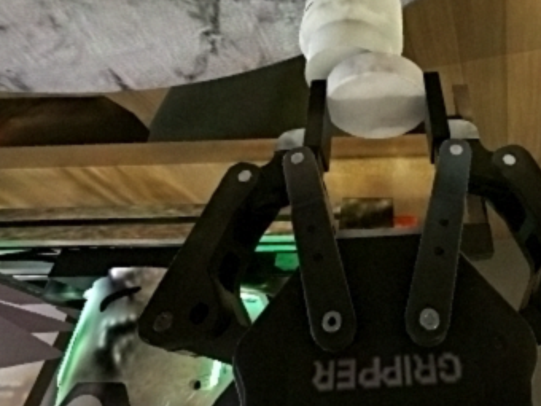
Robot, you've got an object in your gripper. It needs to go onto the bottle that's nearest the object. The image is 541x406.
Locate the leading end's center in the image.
[376, 88]
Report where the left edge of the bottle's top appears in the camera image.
[304, 75]
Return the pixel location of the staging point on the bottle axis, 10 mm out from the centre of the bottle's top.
[347, 94]
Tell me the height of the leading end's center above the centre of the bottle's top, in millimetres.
2.9
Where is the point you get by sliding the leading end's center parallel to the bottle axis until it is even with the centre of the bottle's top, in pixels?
[376, 84]
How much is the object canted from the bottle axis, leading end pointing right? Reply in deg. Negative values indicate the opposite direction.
-1
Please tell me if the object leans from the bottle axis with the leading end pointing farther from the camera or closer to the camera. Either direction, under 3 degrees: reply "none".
none
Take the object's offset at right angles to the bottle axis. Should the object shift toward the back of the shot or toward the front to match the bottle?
Toward the front
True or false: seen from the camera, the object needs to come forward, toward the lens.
True
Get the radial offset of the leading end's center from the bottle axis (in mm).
13.6
